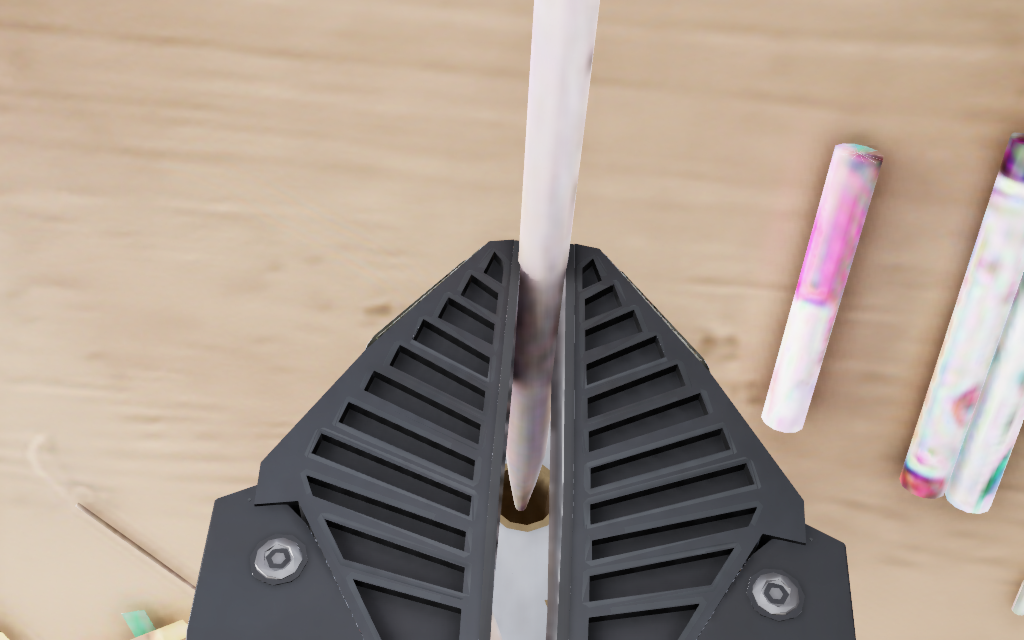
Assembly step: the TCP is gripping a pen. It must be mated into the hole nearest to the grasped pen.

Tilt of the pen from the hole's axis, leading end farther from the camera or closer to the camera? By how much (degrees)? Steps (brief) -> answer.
If it were straight, the pen would be seen about 26° from end-on
It's seen about 25° from end-on
Its rear end leans 26 - 25 = 1° closer to the camera, so its leading end points farther from the camera
Final answer: farther, 1 degree

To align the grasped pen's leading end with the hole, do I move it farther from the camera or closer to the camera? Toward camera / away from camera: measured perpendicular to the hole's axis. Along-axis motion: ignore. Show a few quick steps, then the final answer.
Leading end at (520,505), hole at (523,494)
Gap along the axis ≈ 0.3 mm
Pushed straight in, it lands at (520,506)
Its miss has a component of 11.9 px closer to the camera
Scale that way ≈ 5.0 px/mm
Offset = 11.9 / 5.0 = 2.4 mm
Final answer: farther

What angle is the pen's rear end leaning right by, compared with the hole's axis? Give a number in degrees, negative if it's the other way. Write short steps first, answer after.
Leading end at (520,505)
50 mm back along its center line: (534,355)
If it were straight, that would be at (538,354)
The difference has a component of 3.6 px left
At about 6.98 px/mm, that's 3.6 / 6.98 = 0.5 mm
Its rear end leans asin(0.5 / 50) = 1° that way, so its leading end points right
Final answer: -1

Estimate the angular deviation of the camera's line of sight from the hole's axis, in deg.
26 degrees

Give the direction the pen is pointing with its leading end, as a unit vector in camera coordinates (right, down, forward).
[-0.03, 0.57, 0.82]

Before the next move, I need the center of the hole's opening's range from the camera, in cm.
19.8 cm
